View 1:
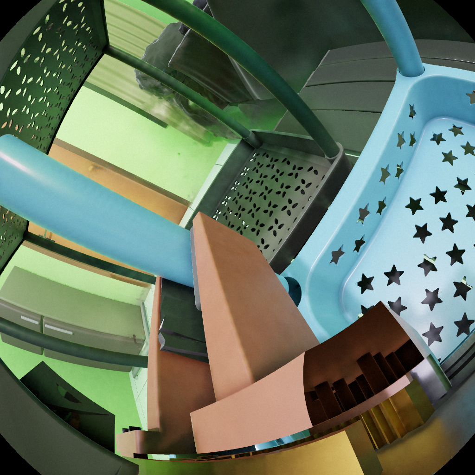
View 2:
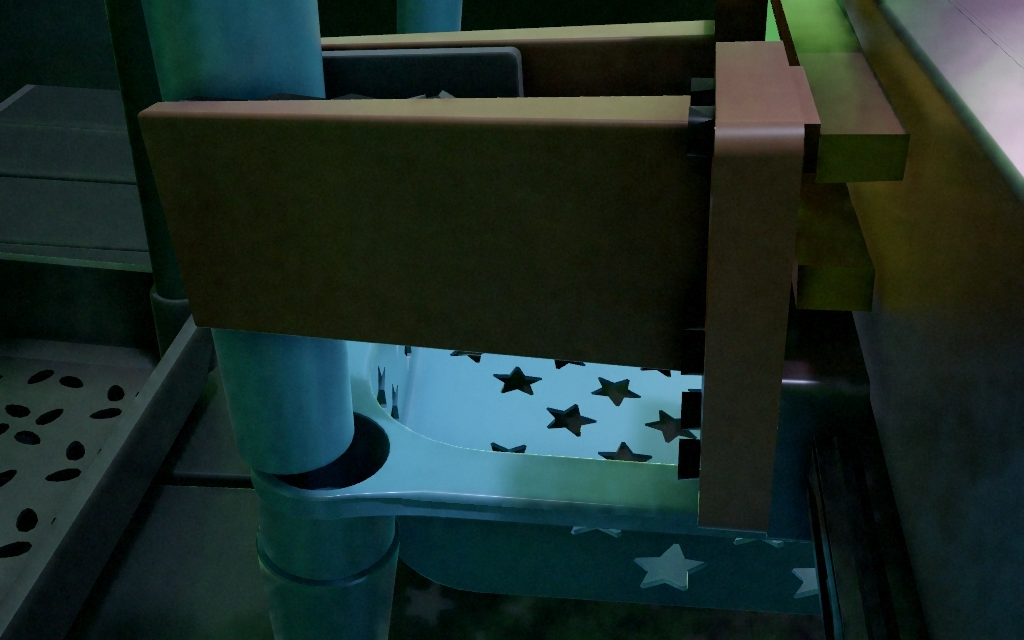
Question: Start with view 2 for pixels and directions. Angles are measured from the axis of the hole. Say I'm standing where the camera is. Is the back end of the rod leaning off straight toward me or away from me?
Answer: Away
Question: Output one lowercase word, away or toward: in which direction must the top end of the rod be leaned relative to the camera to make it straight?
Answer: toward
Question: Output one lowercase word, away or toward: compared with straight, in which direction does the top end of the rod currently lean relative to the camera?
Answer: away
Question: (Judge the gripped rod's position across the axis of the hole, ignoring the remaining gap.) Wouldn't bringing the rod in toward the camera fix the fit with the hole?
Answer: No
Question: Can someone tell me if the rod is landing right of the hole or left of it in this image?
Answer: It's landing left of it.
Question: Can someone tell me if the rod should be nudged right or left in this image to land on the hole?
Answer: It should be nudged right.
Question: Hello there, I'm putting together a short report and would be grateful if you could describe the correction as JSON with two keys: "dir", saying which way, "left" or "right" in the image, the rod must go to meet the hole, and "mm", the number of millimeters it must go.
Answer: {"dir": "right", "mm": 4.4}
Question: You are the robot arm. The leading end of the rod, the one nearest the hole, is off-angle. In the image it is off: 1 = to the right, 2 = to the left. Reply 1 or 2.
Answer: 1
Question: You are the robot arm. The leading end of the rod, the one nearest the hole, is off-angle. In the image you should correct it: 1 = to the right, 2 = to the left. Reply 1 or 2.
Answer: 2
